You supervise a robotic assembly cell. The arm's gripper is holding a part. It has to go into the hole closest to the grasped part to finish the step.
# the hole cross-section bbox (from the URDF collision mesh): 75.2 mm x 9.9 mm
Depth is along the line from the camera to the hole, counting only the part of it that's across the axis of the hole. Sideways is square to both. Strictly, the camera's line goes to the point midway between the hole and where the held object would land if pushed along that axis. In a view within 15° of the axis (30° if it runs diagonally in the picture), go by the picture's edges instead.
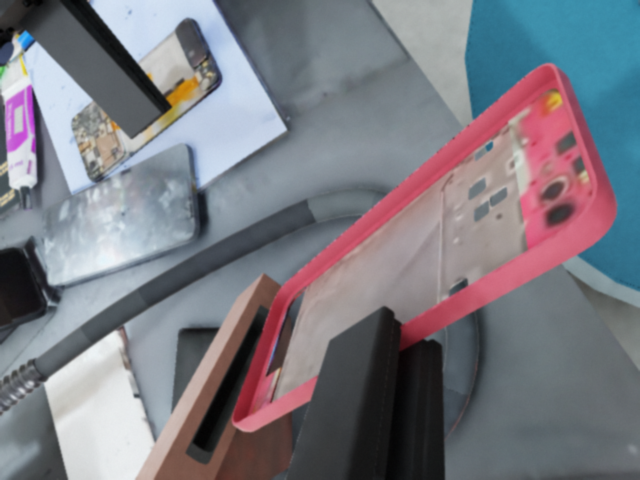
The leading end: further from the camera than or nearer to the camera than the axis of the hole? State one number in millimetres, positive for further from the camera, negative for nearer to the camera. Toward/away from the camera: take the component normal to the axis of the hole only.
-4
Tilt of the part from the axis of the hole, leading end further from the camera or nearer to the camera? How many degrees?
Nearer, 1°
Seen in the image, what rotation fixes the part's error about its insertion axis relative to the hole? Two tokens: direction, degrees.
clockwise 5
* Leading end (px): (261, 355)
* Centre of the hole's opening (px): (237, 375)
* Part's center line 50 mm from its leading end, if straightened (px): (328, 307)
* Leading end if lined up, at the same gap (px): (269, 352)
